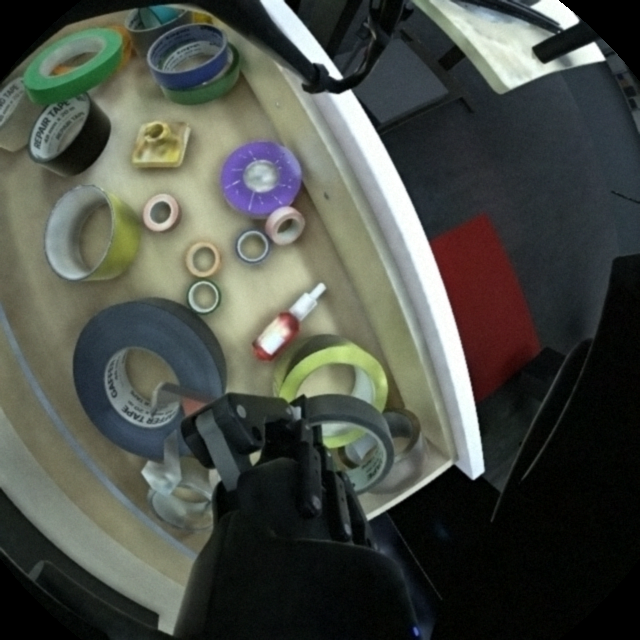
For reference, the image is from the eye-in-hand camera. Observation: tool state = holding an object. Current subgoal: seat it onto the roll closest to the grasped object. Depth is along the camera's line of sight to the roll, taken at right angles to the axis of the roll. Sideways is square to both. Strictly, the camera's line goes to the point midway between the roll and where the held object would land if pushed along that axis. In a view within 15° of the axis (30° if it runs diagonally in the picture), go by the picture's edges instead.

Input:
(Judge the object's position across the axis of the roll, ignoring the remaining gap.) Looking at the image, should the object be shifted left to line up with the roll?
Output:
No
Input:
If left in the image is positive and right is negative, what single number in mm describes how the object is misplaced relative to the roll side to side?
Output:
+20.1 mm
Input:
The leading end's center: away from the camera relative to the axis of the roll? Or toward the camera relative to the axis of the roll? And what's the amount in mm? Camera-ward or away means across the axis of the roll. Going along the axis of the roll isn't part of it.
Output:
Away, 5.8 mm
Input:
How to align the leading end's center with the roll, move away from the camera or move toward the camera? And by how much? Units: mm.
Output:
Toward, 5.8 mm
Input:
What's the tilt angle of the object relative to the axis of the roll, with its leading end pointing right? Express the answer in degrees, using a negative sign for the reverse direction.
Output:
16
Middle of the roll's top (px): x=335, y=401
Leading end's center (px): x=332, y=442
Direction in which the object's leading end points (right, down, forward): [0.04, -0.26, 0.96]
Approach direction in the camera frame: [-0.23, -0.17, 0.96]
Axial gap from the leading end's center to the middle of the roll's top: 43.5 mm
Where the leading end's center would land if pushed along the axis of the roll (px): x=319, y=416
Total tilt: 16 degrees
